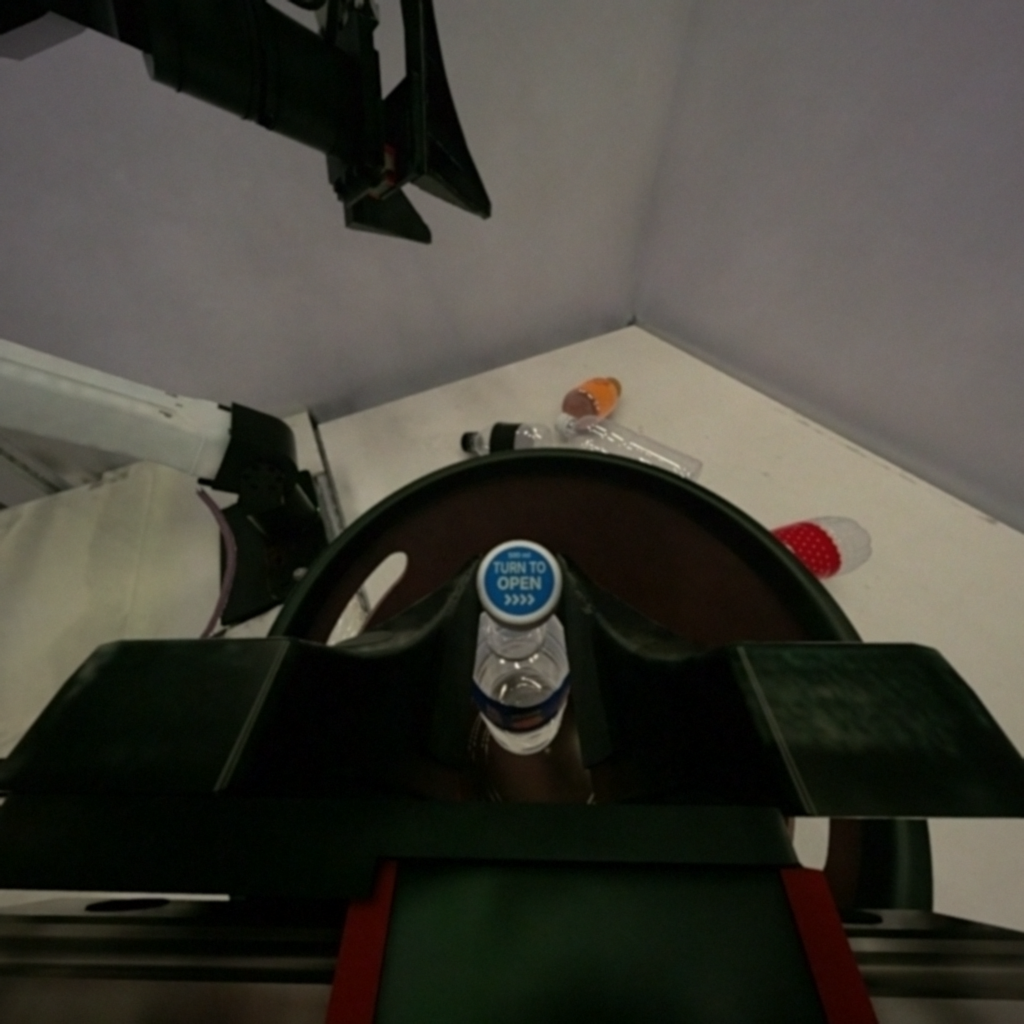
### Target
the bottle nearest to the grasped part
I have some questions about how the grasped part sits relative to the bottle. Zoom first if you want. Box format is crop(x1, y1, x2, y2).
crop(470, 520, 620, 670)
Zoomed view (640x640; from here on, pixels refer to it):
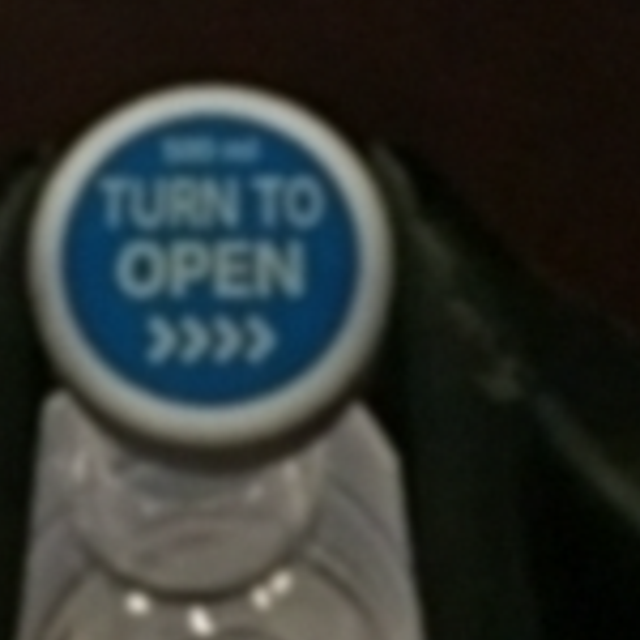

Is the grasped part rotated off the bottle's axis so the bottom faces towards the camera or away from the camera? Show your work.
If it were straight, the grasped part would be seen about 28° from end-on
It's seen about 14° from end-on
Its back end leans 28 - 14 = 14° towards the camera, so its bottom points away from the camera
=> Away

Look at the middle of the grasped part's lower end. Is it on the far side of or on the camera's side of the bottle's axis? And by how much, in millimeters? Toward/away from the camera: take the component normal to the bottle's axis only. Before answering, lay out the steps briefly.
Bottom at [214, 298], bottle at [185, 403]
Gap along the axis ≈ 30.1 mm
Pushed straight on, it lands at [224, 436]
Its miss has a component of 37.4 px towards the camera
Scale that way ≈ 8.97 px/mm
Offset = 37.4 / 8.97 = 4.2 mm
=> Camera's side, 4.2 mm
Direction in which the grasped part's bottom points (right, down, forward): [0.05, 0.44, 0.90]
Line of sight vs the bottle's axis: 25°
